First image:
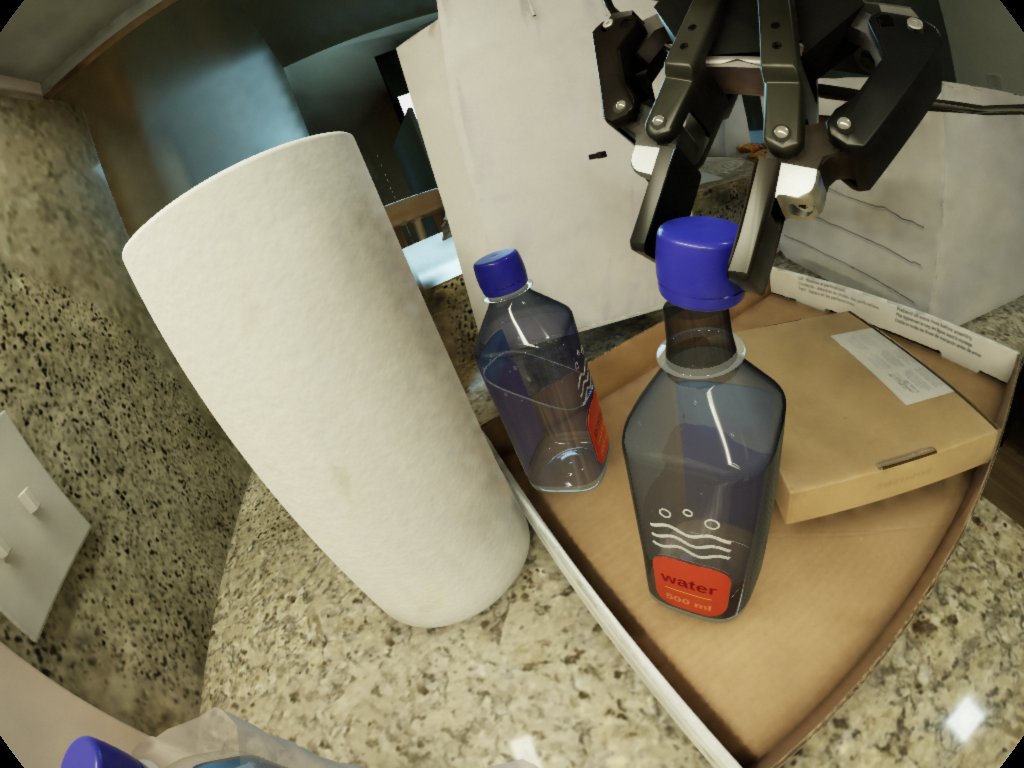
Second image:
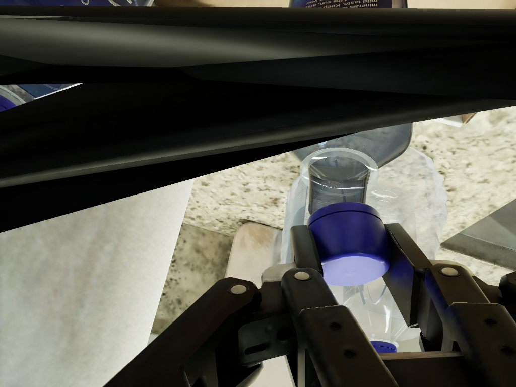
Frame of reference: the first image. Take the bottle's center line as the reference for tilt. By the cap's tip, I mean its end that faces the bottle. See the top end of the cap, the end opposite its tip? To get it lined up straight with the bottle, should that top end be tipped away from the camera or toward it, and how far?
Away from the camera, 3 degrees.
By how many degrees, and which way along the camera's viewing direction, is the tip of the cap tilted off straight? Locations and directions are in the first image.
3° away from the camera
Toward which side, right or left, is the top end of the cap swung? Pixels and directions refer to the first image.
right
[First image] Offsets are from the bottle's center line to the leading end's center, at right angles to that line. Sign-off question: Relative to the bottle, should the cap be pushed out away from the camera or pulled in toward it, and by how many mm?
Out away from the camera, 1.0 mm
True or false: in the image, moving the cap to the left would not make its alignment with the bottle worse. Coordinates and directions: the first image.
True
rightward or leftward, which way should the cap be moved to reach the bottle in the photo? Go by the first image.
leftward
